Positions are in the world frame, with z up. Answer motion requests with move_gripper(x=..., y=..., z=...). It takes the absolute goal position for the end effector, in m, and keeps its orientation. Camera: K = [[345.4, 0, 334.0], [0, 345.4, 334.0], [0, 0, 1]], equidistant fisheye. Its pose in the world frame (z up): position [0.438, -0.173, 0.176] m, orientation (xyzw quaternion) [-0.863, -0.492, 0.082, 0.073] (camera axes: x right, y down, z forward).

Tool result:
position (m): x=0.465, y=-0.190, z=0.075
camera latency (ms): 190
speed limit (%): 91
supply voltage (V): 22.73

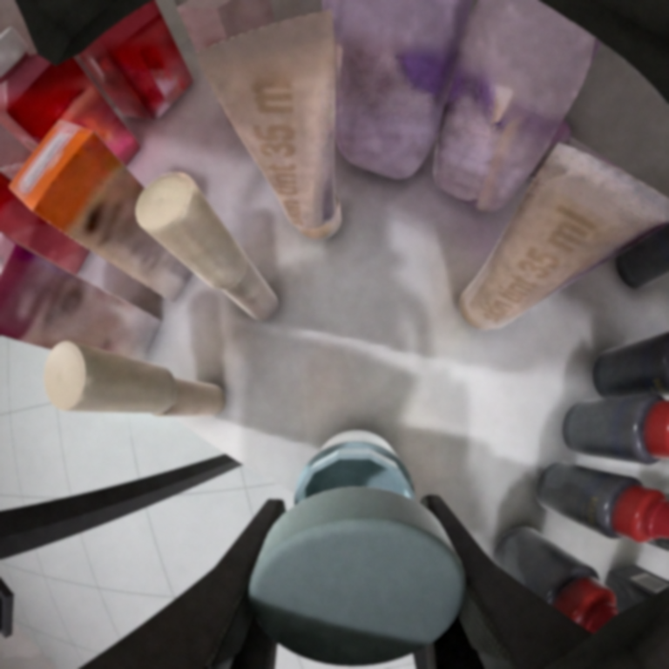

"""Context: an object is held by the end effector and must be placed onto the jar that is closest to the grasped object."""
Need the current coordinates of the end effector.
x=0.465, y=-0.190, z=0.075
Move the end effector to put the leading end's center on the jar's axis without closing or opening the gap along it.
move_gripper(x=0.460, y=-0.188, z=0.075)
